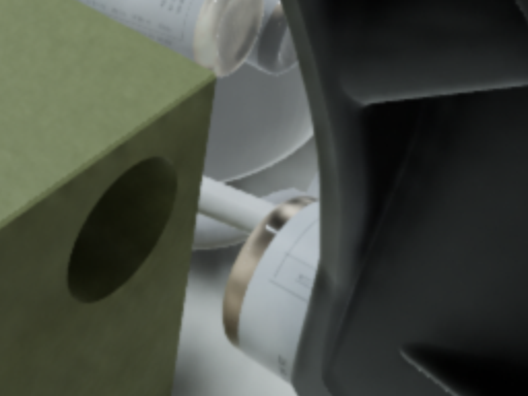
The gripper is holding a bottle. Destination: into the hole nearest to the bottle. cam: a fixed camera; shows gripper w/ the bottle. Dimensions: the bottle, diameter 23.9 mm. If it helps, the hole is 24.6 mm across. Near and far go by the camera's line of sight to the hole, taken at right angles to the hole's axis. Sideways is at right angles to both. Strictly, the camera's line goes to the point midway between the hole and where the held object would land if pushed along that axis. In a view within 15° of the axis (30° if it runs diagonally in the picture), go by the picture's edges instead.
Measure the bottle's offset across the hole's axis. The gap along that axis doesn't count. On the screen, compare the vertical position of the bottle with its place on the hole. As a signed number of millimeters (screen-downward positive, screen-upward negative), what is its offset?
-7 mm

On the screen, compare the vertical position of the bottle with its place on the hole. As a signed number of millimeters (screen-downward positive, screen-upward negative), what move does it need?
+7 mm

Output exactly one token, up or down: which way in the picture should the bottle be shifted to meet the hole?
down

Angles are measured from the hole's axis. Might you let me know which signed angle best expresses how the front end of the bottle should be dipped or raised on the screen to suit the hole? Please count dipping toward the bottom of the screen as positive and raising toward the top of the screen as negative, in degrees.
-3°

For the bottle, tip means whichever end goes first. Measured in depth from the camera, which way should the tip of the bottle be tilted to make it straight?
Toward the camera

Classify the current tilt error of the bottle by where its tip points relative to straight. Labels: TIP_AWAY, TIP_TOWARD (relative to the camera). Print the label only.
TIP_AWAY

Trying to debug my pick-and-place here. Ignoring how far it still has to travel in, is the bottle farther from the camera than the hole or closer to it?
Farther
